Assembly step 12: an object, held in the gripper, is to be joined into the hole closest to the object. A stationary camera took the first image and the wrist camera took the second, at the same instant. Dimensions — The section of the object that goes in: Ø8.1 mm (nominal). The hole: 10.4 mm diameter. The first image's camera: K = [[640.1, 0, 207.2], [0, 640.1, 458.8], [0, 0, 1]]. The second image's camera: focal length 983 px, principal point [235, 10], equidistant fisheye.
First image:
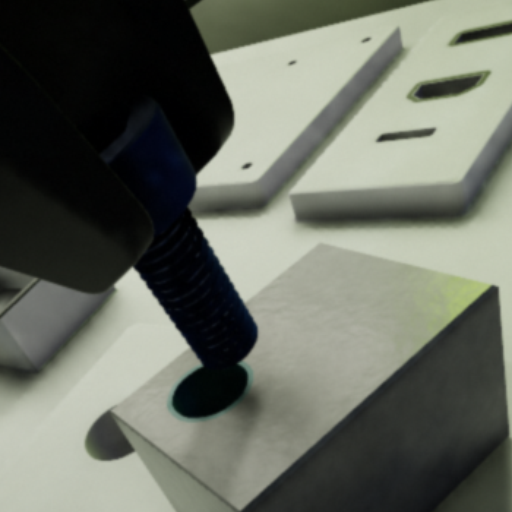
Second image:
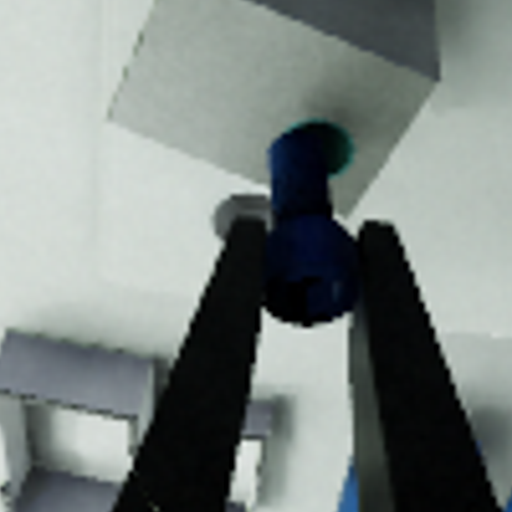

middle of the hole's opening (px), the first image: [209, 388]
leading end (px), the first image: [229, 345]
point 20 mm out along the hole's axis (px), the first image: [142, 254]
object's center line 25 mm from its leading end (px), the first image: [116, 170]
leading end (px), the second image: [295, 149]
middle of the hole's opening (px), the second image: [316, 150]
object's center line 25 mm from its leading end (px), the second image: [309, 276]
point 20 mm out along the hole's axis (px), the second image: [307, 240]
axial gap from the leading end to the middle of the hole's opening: 5 mm
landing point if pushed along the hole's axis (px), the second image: [298, 129]
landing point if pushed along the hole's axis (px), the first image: [243, 375]

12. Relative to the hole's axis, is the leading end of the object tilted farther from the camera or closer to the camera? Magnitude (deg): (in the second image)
closer, 1 degree

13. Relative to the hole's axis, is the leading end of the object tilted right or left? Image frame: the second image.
left

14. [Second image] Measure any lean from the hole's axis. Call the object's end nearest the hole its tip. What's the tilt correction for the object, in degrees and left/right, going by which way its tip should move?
9° right

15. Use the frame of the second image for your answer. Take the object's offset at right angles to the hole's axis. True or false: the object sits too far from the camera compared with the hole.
False

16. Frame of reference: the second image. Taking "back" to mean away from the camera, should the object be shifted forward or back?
back
